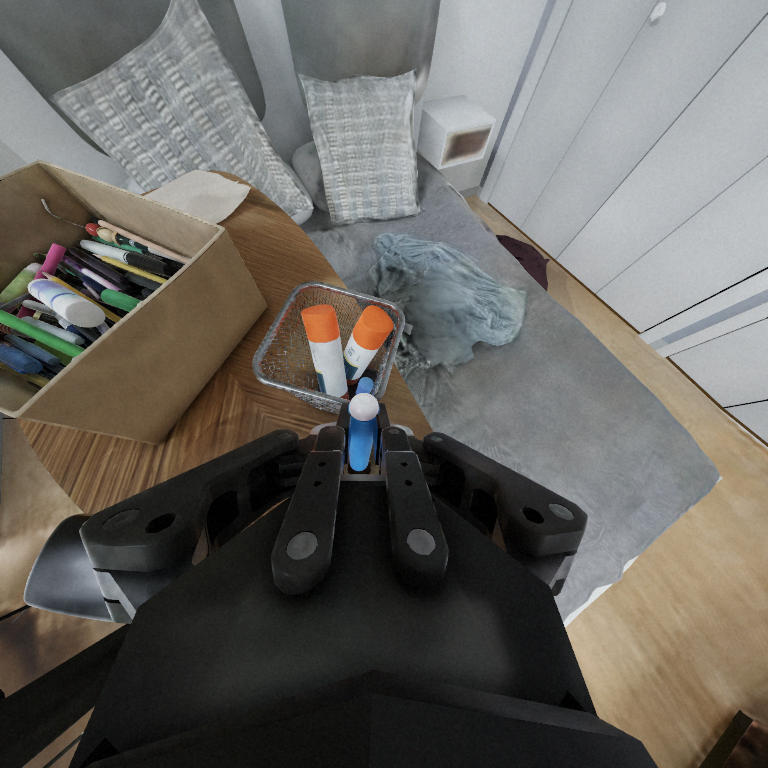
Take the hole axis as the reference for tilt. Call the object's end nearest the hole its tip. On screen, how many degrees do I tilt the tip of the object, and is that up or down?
13.6°, up
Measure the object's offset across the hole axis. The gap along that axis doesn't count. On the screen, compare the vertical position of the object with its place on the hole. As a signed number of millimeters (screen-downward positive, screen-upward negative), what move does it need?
+5 mm
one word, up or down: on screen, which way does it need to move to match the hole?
down
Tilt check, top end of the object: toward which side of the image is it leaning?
Right
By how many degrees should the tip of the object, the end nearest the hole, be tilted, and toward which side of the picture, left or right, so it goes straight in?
2.0° to the right
